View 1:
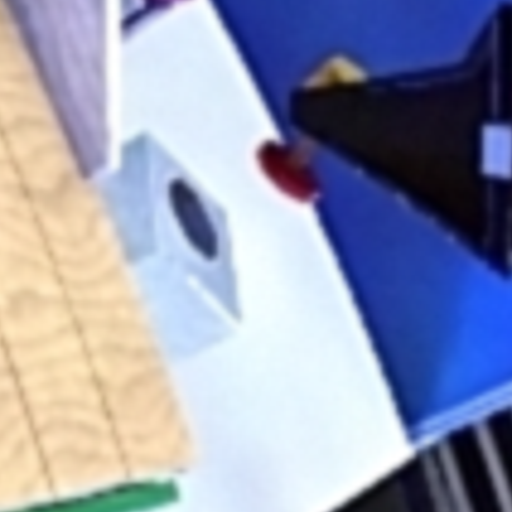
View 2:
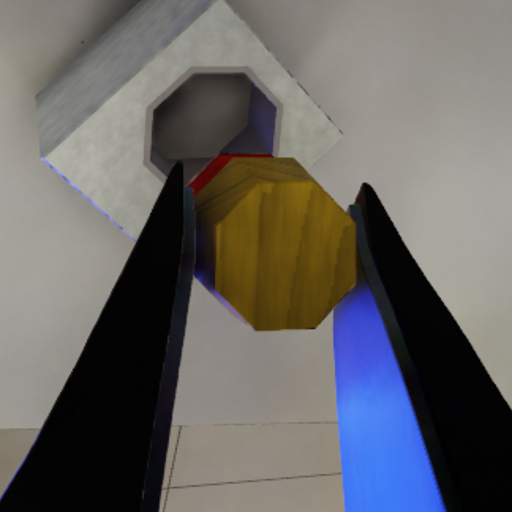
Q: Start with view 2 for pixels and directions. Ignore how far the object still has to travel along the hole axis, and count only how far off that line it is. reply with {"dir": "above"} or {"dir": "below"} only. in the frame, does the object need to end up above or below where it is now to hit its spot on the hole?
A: {"dir": "above"}
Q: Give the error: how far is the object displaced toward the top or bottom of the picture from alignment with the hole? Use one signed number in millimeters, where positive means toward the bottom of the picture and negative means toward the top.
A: +2 mm
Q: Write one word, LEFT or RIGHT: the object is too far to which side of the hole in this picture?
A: LEFT
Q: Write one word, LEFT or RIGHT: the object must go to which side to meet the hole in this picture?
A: RIGHT
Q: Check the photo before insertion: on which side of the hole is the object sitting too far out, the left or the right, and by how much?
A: The left, 4 mm
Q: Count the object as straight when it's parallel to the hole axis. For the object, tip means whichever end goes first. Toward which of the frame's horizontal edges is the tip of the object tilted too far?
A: Toward the bottom edge
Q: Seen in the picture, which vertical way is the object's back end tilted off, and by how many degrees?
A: Up, 19.7°
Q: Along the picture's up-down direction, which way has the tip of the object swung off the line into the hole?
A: Downward
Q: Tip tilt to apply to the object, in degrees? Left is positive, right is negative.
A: +6.0°
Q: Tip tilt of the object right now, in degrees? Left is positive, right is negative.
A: -6.0°
